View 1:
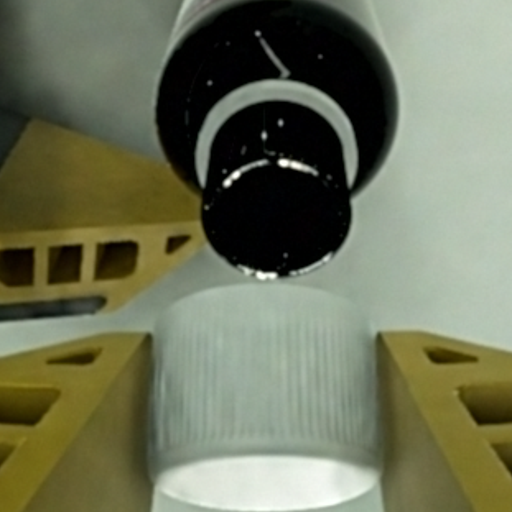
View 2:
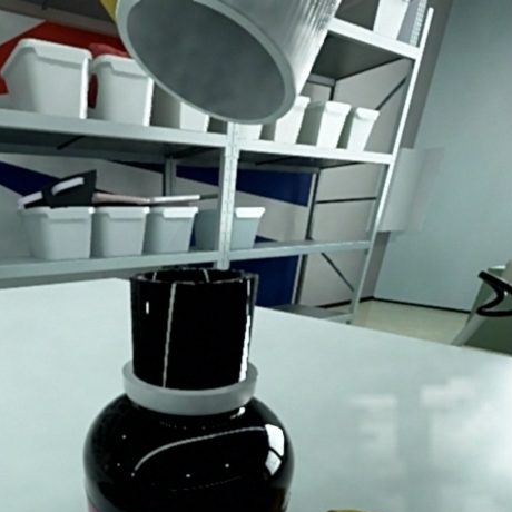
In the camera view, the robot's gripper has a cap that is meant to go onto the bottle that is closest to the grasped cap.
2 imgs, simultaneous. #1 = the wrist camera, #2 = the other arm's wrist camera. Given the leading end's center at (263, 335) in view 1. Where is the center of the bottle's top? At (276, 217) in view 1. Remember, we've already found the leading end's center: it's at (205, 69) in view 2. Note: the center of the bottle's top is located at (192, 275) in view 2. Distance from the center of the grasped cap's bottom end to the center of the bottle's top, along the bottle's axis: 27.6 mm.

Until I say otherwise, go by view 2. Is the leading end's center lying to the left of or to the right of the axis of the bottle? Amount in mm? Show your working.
Leading end at (205, 69), bottle at (192, 275)
Gap along the axis ≈ 27.6 mm
Pushed straight on, it lands at (195, 276)
Its miss has a component of 3.0 px to the right
Scale that way ≈ 5.56 px/mm
Offset = 3.0 / 5.56 = 0.5 mm
Answer: right, 0.5 mm

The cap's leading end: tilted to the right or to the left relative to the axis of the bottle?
left

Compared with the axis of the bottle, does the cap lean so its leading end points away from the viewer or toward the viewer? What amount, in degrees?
toward, 9 degrees

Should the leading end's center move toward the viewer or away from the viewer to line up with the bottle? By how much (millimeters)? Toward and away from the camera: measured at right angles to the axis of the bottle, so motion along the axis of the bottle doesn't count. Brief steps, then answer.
View 2: leading end at (205, 69), bottle at (192, 275)
View 1: leading end at (263, 335), bottle at (276, 217)
Let g be the gap along the axis, d the offset away from view 2's camera, and s the offset to the right in view 2
s ≈ 0.5 mm
In view 2 it looks 27.2 mm out along the axis: 0.99 g + 0.11 d = 27.2
In view 1 it looks -1.6 mm across the axis (right is positive): 0.94 d - 0.33 s = -1.6
Solving: g = 27.6 mm, d = -1.5 mm
Answer: away, 1.5 mm
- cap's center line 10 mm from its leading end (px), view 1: (264, 409)
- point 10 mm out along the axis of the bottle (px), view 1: (276, 255)
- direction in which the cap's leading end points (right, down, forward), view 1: [-0.05, -0.78, 0.62]
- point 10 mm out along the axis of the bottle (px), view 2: (195, 212)
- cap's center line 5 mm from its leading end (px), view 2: (221, 25)
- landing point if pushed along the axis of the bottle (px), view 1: (265, 217)

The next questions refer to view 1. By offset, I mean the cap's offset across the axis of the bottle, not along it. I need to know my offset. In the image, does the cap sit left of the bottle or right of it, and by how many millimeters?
Left of it, 1.6 mm

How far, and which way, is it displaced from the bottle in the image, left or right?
1.6 mm left
